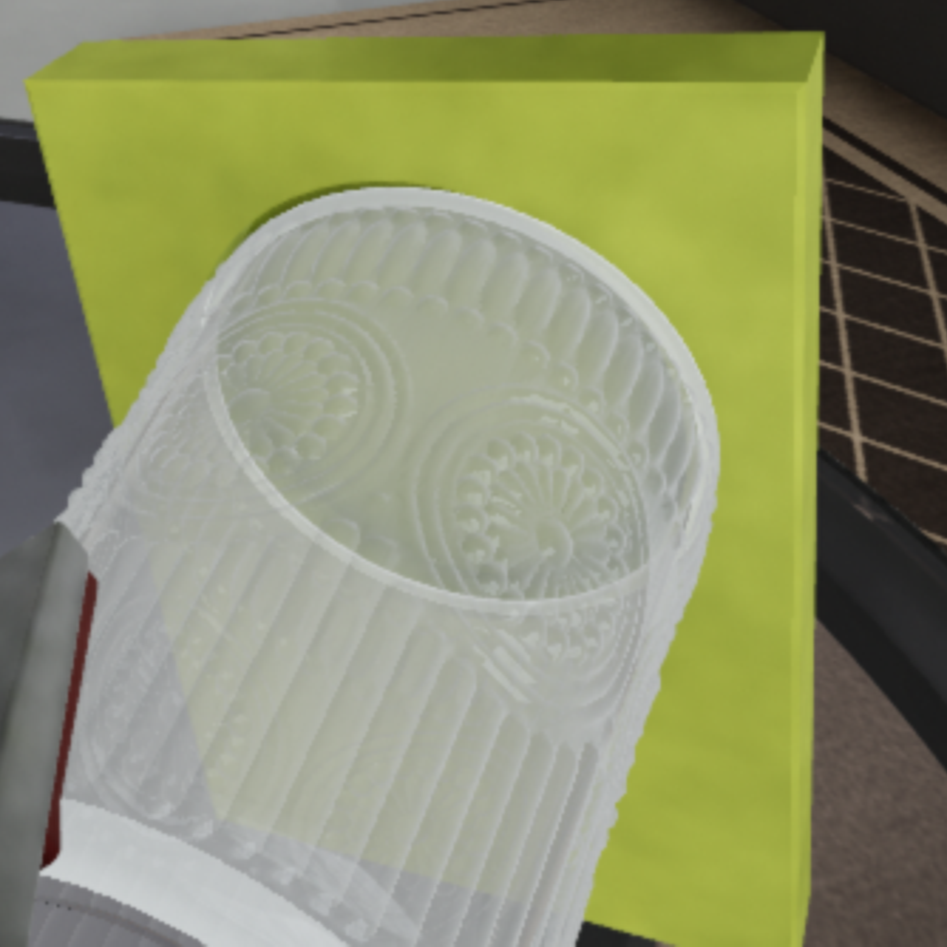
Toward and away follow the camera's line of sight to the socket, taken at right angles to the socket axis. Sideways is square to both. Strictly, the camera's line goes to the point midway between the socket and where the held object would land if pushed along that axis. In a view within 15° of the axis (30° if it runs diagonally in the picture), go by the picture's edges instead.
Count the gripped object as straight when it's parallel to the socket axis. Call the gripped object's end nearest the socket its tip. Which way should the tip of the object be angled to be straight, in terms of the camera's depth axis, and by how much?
Away from the camera, 3°
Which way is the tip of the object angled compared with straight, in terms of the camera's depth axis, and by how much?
Toward the camera, 3°
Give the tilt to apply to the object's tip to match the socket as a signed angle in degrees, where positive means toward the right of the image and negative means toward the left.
+4°
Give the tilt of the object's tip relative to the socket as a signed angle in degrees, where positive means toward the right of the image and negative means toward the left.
-4°
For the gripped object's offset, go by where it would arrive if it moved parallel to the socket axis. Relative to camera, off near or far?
Near
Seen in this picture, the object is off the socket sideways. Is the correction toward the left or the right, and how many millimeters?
Toward the left, 2.7 mm
